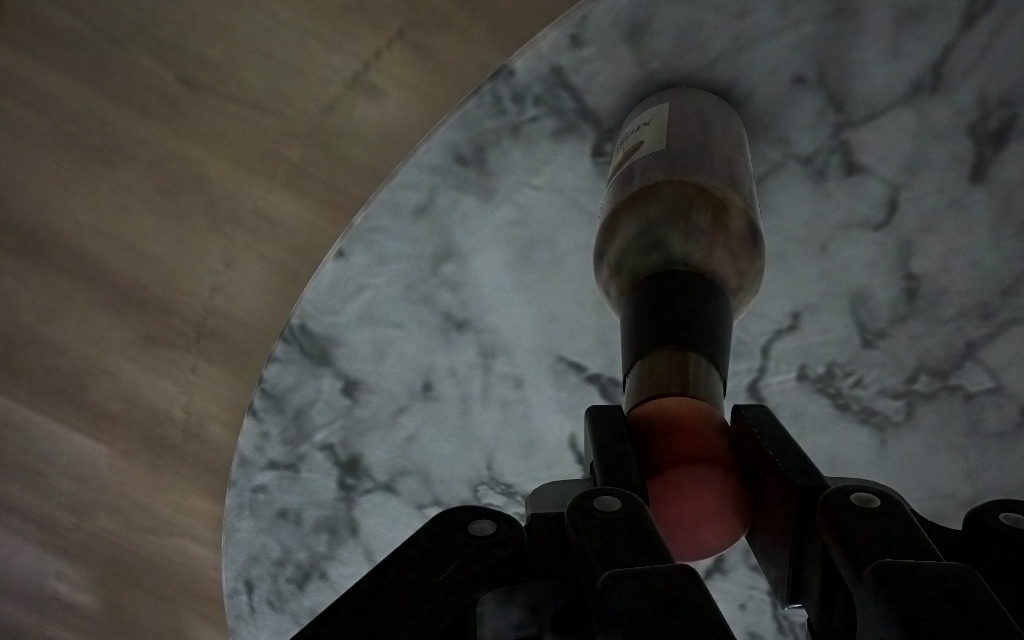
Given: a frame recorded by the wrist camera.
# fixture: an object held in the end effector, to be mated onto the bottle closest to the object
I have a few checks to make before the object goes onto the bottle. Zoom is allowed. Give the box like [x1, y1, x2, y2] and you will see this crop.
[580, 340, 790, 550]
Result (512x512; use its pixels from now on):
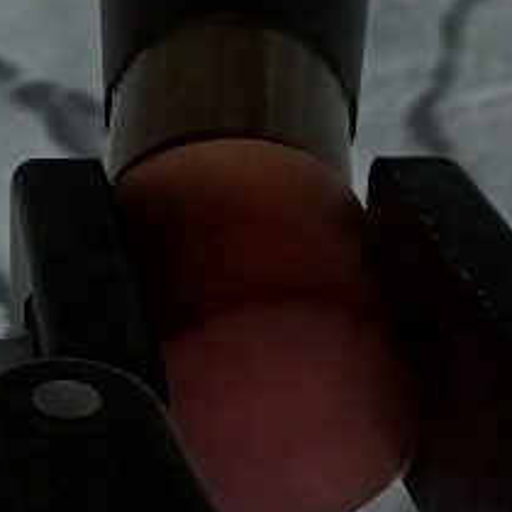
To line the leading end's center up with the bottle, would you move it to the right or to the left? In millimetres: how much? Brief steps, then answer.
Leading end at (220, 264), bottle at (225, 233)
Gap along the axis ≈ 4.3 mm
Pushed straight on, it lands at (221, 232)
Its miss has a component of 4.3 px to the left
Scale that way ≈ 12.11 px/mm
Offset = 4.3 / 12.11 = 0.4 mm
=> right, 0.4 mm
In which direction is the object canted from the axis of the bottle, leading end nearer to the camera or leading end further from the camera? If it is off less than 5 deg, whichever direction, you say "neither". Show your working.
Leading end at (220, 264)
10 mm back along its center line: (240, 342)
If it were straight, that would be at (217, 346)
The difference has a component of 3.5 px nearer to the camera
At about 9.78 px/mm, that's 3.5 / 9.78 = 0.4 mm
Its rear end leans asin(0.4 / 10) = 2° that way, so its leading end points further from the camera
=> neither
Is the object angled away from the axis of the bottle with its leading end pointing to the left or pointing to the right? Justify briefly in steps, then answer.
Leading end at (220, 264)
10 mm back along its center line: (240, 342)
If it were straight, that would be at (217, 346)
The difference has a component of 22.9 px to the right
At about 13.06 px/mm, that's 22.9 / 13.06 = 1.8 mm
Its rear end leans asin(1.8 / 10) = 10° that way, so its leading end points to the left
=> left
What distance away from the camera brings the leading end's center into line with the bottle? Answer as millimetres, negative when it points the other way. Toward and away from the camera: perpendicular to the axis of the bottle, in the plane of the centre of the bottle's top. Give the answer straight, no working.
0.1
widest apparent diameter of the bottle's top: 256 px
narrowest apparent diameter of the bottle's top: 198 px
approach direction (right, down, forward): [0.18, -0.51, 0.84]
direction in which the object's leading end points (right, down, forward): [0.01, -0.47, 0.88]
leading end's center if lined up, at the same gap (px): (224, 266)
